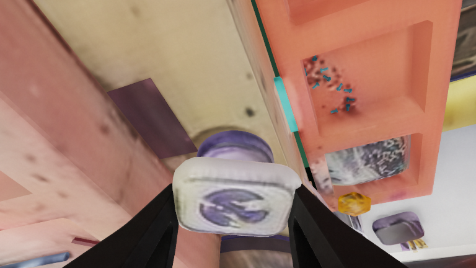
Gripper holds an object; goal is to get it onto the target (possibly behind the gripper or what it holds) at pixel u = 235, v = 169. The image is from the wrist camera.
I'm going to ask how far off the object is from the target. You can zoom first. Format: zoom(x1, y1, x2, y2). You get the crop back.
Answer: zoom(100, 58, 310, 268)
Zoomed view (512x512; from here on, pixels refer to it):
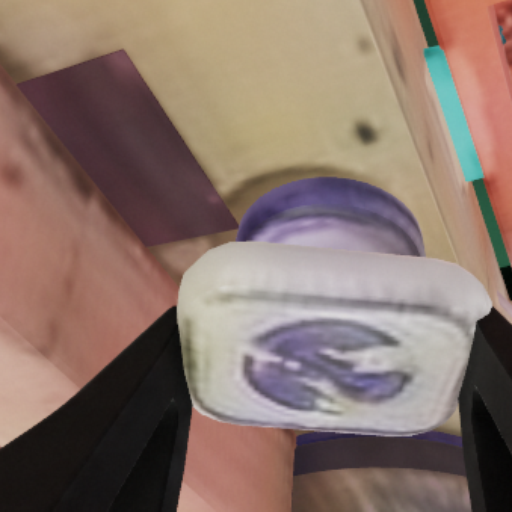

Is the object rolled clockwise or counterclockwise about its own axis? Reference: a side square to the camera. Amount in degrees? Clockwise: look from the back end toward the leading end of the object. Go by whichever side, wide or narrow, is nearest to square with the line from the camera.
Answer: 6.5° clockwise
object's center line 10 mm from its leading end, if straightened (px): (329, 372)
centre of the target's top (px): (330, 272)
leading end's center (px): (329, 319)

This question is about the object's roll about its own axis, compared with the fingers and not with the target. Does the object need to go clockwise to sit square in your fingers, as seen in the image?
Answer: No
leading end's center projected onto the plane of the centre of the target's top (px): (330, 259)
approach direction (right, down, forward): [0.00, -0.69, 0.73]
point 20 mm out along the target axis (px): (329, 367)

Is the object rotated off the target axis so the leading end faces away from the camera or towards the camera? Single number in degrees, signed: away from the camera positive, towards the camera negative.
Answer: +1.5
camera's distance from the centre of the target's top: 12.7 cm

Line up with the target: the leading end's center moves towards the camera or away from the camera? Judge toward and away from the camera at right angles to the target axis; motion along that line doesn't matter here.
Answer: away

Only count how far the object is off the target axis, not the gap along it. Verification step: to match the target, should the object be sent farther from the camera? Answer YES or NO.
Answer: YES
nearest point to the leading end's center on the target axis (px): (330, 332)
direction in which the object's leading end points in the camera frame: [0.01, -0.67, 0.74]
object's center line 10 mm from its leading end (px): (328, 371)
